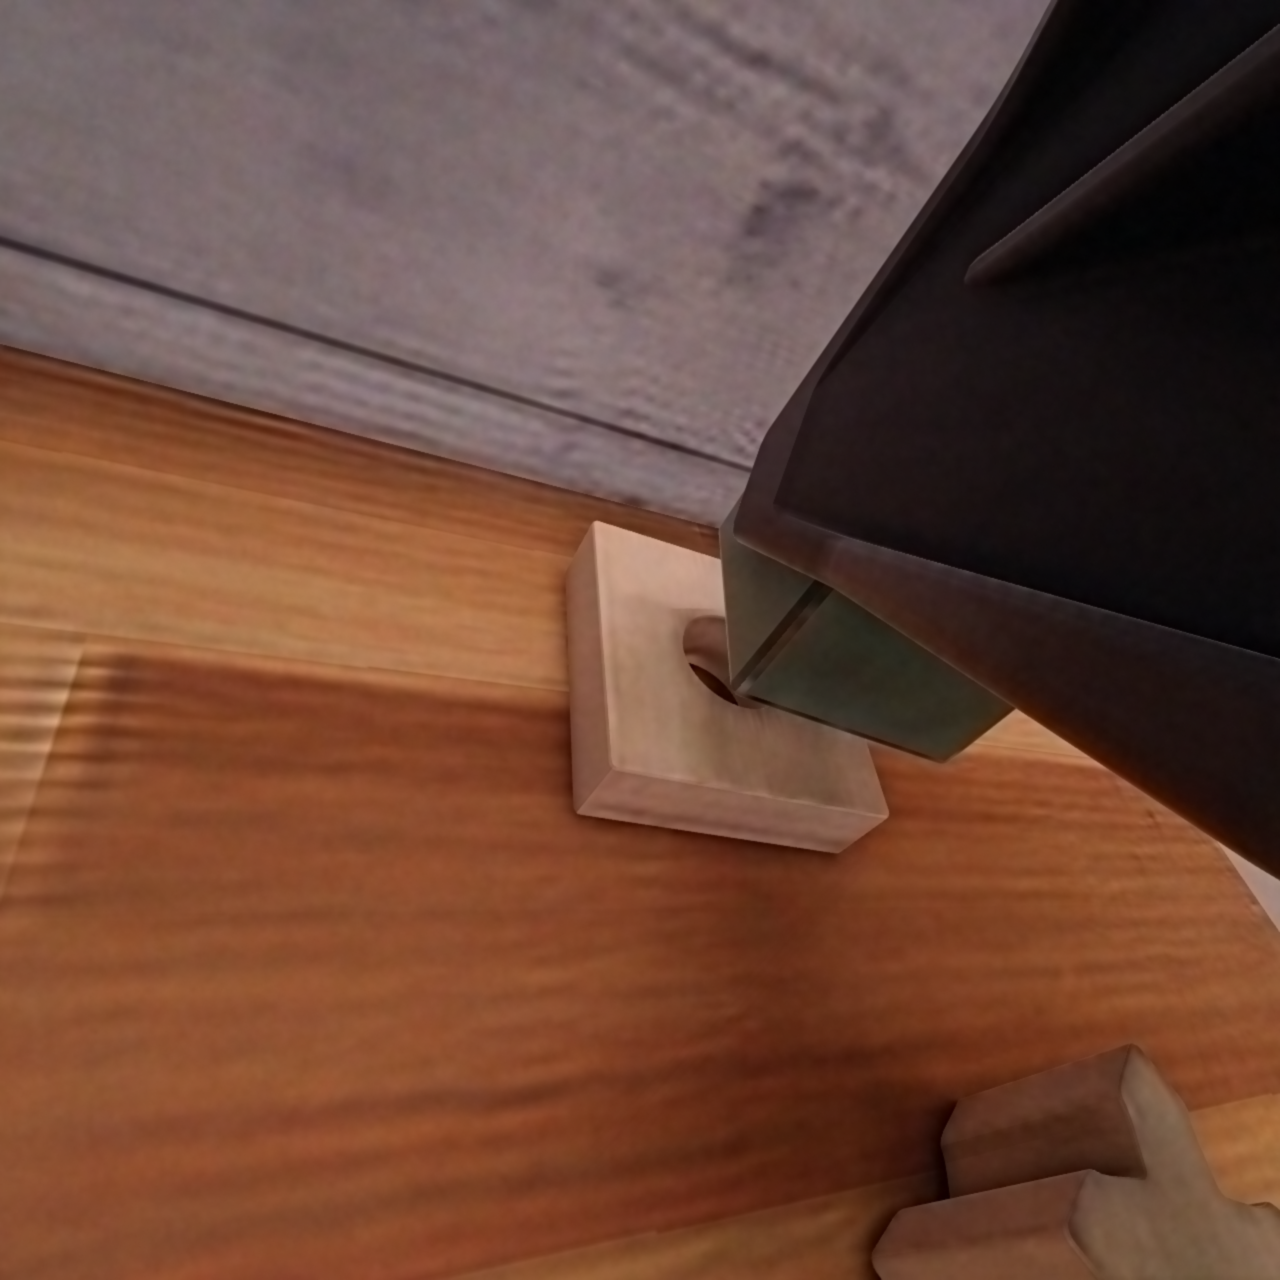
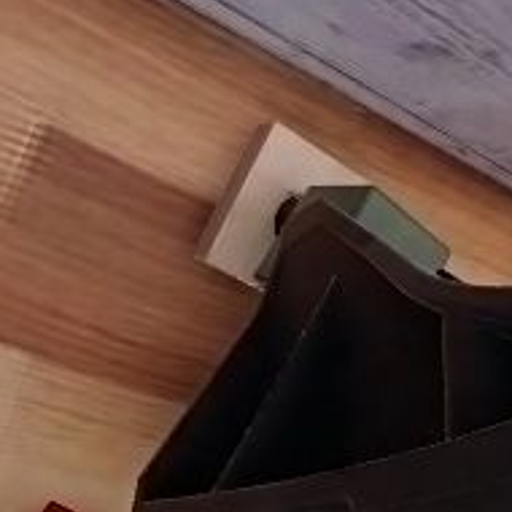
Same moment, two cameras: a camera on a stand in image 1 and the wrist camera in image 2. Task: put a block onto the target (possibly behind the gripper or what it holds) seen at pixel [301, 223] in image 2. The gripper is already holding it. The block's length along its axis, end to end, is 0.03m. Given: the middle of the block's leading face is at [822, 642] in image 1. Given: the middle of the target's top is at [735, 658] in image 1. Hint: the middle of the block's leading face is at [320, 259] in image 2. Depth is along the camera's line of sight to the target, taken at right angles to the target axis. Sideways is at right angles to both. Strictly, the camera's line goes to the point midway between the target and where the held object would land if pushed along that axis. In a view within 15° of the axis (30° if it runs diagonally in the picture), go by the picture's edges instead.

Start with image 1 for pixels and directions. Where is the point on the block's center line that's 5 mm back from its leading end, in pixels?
[847, 616]

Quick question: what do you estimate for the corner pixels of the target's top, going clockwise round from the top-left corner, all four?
[592, 517], [817, 587], [895, 816], [612, 767]

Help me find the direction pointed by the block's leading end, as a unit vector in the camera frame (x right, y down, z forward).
[-0.43, 0.63, 0.65]

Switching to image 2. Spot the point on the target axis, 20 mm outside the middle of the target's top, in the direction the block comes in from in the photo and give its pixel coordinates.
[338, 228]

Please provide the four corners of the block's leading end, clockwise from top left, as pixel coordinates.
[308, 182], [383, 242], [331, 332], [249, 277]

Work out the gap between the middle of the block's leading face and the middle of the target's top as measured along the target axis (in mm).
15 mm

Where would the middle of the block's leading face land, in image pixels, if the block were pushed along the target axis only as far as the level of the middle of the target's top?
[293, 253]

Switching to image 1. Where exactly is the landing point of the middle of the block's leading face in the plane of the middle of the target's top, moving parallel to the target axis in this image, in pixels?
[758, 710]

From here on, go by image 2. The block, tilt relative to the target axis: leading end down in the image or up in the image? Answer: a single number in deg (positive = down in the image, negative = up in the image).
1

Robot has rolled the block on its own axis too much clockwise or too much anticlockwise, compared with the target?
clockwise

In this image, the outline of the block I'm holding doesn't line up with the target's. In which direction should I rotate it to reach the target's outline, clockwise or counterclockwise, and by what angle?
Counterclockwise, 8°.

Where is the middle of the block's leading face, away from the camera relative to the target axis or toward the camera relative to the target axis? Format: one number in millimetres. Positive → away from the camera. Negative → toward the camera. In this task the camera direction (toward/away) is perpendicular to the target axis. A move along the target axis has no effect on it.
-1
